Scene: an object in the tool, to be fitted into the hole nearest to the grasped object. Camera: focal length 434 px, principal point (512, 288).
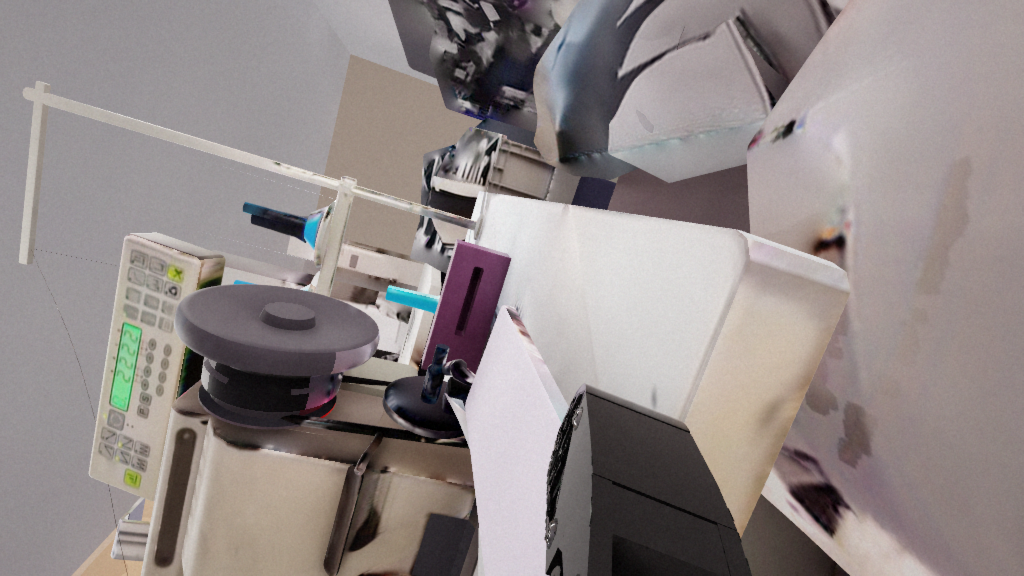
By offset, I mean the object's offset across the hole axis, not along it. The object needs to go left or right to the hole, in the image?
Left
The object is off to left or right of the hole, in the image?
Right
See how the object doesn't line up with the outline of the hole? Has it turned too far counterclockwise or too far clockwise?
clockwise
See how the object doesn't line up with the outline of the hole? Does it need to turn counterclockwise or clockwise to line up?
counterclockwise
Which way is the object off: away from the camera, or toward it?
toward
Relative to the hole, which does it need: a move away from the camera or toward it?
away
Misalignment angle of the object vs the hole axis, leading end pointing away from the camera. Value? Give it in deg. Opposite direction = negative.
-2
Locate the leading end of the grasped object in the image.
(489, 356)
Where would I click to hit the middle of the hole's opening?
(468, 302)
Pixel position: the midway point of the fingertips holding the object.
(544, 488)
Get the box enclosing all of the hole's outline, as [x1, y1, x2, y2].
[453, 266, 484, 337]
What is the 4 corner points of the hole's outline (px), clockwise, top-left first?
(474, 266), (484, 268), (463, 337), (453, 334)
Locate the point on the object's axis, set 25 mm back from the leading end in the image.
(493, 373)
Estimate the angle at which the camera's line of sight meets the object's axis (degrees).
26
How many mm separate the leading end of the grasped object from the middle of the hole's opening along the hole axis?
Can't tell exactly at this size: about 145 to 192 mm. A closer look would help.
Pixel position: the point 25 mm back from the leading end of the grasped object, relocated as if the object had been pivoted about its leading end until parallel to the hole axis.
(493, 372)
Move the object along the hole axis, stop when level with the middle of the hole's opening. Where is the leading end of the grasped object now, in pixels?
(470, 291)
